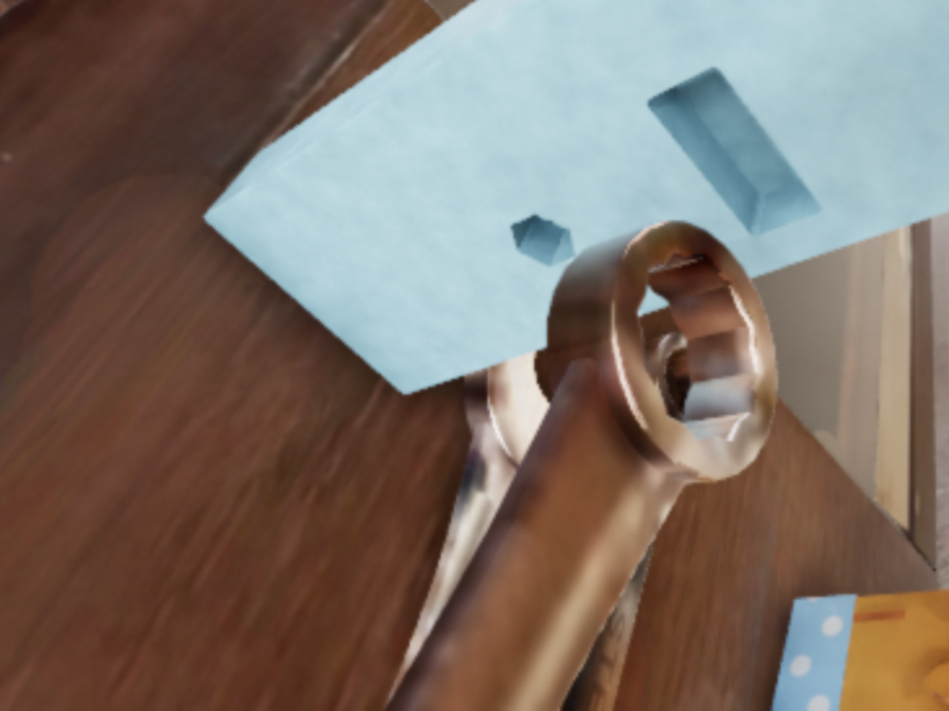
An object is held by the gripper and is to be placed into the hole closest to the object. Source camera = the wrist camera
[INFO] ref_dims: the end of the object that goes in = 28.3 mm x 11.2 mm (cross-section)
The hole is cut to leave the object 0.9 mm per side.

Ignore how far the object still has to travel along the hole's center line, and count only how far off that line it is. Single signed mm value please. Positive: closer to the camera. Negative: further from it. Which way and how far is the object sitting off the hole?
1.6
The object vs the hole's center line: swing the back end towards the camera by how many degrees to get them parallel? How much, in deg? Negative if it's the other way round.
-2
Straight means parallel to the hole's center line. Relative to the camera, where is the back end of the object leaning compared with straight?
Toward the camera
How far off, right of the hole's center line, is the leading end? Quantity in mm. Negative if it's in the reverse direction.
+0.4
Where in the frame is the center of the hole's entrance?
(735, 157)
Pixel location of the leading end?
(709, 274)
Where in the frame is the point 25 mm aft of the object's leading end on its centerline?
(633, 414)
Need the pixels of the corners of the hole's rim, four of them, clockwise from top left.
(644, 101), (715, 64), (824, 210), (752, 237)
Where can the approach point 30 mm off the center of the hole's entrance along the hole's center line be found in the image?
(700, 299)
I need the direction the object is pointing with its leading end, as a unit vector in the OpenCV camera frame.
[0.44, -0.57, 0.70]
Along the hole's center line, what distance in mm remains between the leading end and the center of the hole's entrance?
26.8 mm
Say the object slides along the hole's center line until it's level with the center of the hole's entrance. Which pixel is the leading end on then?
(739, 149)
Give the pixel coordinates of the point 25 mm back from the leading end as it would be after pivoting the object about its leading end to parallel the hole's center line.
(670, 433)
